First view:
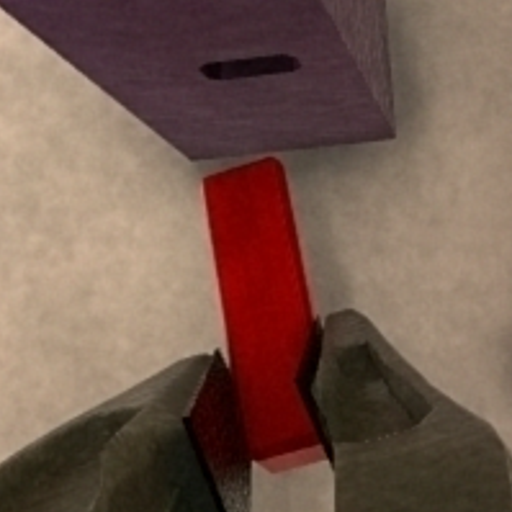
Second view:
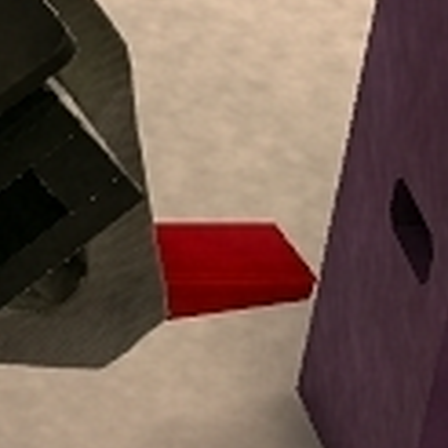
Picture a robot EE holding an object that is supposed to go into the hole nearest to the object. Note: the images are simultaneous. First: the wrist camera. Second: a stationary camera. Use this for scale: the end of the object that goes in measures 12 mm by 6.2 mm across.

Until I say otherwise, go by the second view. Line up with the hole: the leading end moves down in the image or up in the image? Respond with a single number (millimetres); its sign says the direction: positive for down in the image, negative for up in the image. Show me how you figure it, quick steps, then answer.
Leading end at (296, 261), hole at (411, 231)
Gap along the axis ≈ 12.4 mm
Pushed straight in, it lands at (393, 251)
Its miss has a component of 18.9 px down in the image
Scale that way ≈ 8.34 px/mm
Offset = 18.9 / 8.34 = 2.3 mm
Answer: -2.3
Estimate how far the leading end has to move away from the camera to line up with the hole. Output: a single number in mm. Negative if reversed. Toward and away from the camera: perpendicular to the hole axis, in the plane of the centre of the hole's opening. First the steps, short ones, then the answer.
The second view: leading end at (296, 261), hole at (411, 231)
The first view: leading end at (240, 168), hole at (250, 67)
Let g be the gap along the axis, d the offset away from the second view's camera, and s the offset downward in the second view
s ≈ 2.3 mm
In the second view it looks 14.1 mm out along the axis: 0.94 g + 0.35 d = 14.1
In the first view it looks -2.0 mm across the axis (right is positive): -0.56 d + 0.83 s = -2.0
Solving: g = 12.4 mm, d = 7.0 mm
Answer: -7.0
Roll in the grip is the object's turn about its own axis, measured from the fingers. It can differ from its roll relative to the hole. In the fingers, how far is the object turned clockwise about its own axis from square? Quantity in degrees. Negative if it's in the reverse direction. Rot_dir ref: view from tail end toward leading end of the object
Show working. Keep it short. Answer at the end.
Across its leading end, its midline runs from (290, 276) to (302, 245)
Square in the fingers, that would run from (290, 276) to (302, 246)
So it's rolled about 0°
Answer: 0
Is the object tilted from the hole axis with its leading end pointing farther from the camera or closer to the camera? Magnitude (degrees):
16° farther
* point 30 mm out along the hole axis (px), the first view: (260, 283)
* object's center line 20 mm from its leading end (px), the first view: (266, 298)
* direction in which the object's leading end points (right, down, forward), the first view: [-0.19, -0.86, 0.46]
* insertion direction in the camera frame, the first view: [-0.05, -0.97, 0.25]
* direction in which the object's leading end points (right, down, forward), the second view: [0.82, -0.03, 0.58]
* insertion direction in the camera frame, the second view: [0.94, -0.08, 0.34]
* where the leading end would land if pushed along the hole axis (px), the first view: (237, 84)
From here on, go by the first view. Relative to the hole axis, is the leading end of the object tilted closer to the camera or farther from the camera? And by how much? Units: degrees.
14° farther
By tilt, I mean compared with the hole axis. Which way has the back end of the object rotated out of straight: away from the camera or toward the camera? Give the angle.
Toward the camera, 14°
